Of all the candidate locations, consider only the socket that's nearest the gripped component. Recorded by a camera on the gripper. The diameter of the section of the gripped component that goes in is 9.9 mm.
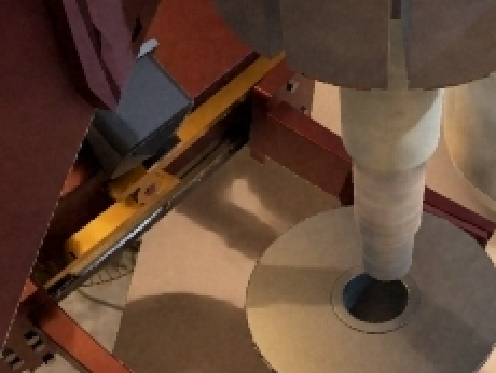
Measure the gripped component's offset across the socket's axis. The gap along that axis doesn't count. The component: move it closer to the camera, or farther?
Closer

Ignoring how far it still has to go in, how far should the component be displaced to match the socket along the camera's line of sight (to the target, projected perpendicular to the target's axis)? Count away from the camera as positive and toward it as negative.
-2.8 mm

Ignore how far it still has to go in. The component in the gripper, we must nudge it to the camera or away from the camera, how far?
To the camera, 2.8 mm.

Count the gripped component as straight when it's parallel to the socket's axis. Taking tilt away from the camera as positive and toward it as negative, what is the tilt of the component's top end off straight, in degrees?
-4°

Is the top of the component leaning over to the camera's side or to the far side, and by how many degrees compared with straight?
To the camera's side, 4 degrees.

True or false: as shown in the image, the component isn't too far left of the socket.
True

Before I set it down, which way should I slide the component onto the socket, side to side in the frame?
Left
